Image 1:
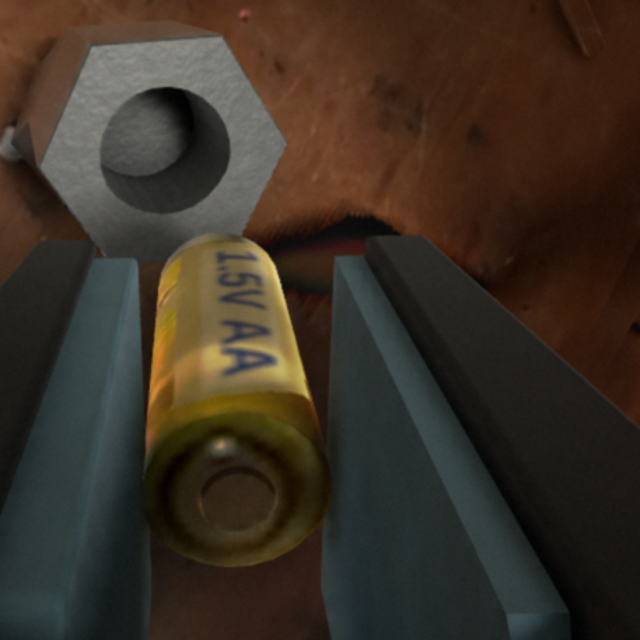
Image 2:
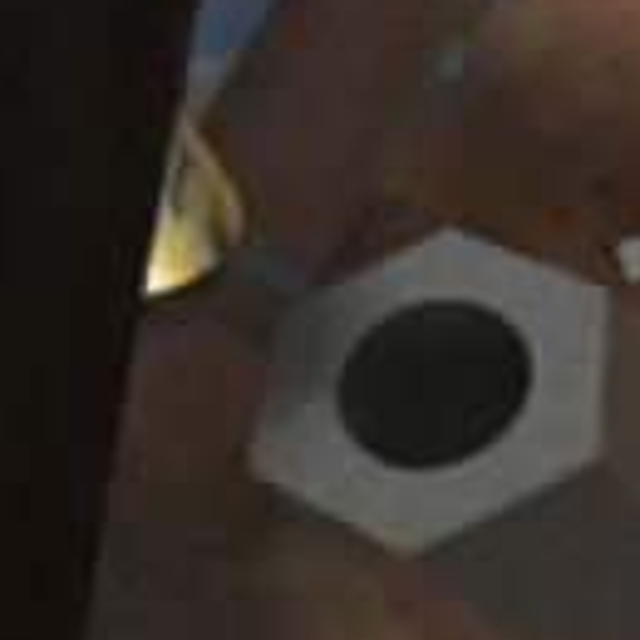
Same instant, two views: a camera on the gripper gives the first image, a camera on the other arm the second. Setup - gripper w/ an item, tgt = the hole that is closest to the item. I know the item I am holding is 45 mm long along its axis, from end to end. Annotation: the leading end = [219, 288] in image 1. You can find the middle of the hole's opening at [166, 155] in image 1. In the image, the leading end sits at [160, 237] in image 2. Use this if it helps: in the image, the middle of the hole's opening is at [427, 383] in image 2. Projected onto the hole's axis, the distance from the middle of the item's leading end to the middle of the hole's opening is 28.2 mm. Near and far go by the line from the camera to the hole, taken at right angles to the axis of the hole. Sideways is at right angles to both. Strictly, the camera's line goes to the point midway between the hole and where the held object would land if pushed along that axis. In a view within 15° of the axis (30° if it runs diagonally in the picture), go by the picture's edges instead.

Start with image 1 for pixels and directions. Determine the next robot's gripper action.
Swing the item's back end 11° to the right, pivoting on its leading end. Move the item 1.1 cm toward the top of the picture. Then push it straight in.
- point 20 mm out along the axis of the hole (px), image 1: [193, 185]
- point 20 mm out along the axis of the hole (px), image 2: [329, 277]
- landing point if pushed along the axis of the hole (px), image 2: [312, 394]
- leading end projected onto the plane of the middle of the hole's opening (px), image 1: [177, 227]
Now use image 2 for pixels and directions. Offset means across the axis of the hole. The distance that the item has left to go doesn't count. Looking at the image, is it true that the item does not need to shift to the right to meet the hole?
No
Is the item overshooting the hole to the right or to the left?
left
